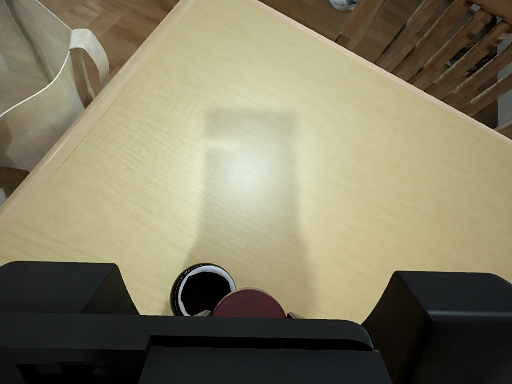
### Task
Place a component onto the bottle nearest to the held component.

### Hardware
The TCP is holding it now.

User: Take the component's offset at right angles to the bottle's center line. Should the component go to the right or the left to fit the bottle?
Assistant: It should go to the left.

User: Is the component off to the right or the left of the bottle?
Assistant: It's off to the right.

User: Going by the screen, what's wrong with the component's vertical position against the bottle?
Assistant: It's low
